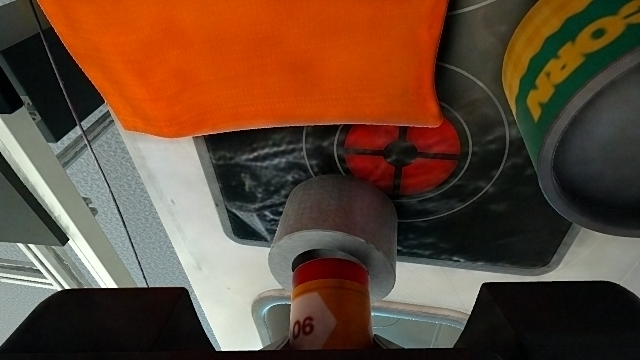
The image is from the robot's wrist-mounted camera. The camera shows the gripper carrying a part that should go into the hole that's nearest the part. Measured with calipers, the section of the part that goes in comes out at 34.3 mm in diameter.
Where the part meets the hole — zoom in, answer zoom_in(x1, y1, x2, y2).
zoom_in(240, 150, 440, 350)
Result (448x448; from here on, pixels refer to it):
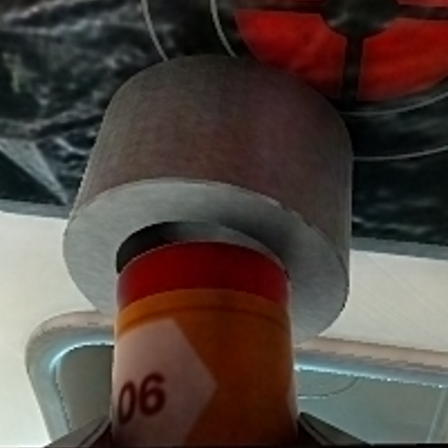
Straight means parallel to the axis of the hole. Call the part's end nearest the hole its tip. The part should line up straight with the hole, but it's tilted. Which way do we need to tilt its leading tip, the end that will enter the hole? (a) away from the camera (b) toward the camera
a
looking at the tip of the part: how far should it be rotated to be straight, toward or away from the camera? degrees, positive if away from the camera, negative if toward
+7°
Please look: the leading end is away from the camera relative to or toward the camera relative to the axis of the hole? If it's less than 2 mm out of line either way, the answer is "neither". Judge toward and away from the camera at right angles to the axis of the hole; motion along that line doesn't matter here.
toward
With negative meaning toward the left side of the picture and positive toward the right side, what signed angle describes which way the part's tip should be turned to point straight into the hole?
+10°
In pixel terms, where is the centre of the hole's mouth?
(201,277)
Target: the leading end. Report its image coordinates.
(202,277)
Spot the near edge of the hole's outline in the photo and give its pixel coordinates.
(211,223)
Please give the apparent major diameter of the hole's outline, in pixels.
177
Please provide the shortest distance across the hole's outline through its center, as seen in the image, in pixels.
103
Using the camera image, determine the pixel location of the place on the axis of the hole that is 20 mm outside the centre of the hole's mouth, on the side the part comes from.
(185,364)
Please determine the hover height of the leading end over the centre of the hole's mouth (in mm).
3.7
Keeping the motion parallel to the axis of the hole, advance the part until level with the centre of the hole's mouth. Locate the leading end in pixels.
(205,262)
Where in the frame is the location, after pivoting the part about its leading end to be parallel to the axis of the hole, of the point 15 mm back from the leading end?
(190,343)
